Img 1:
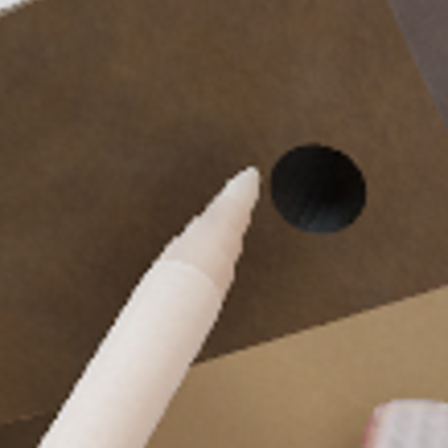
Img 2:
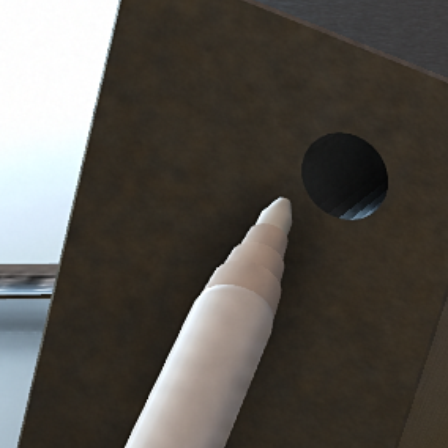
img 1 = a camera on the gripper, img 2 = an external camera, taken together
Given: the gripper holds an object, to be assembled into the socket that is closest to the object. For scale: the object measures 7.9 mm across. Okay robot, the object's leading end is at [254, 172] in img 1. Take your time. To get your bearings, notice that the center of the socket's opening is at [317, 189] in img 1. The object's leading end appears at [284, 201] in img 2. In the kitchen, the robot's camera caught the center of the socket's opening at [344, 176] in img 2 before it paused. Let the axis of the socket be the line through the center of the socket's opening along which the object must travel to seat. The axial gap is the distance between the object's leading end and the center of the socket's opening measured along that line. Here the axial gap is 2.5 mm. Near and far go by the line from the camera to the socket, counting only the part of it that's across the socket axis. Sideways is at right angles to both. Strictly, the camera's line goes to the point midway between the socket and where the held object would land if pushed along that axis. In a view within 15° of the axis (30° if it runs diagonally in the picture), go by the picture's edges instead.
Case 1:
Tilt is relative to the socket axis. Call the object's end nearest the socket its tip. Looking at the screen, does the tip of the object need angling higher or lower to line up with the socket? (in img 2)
Lower
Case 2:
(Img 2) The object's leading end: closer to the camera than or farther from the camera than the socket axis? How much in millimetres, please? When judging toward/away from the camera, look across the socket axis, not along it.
6.3 mm farther
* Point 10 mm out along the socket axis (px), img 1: [295, 230]
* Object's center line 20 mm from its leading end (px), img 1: [172, 311]
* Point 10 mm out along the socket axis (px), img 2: [304, 206]
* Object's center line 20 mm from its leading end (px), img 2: [225, 333]
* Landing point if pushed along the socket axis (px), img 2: [294, 193]
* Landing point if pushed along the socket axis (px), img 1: [260, 162]
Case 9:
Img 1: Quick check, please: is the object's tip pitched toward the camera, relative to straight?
Yes
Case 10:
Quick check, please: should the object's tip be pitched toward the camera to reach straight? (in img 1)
No
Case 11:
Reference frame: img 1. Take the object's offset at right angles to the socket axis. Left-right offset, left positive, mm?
6.5 mm
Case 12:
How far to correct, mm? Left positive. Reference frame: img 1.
-6.5 mm
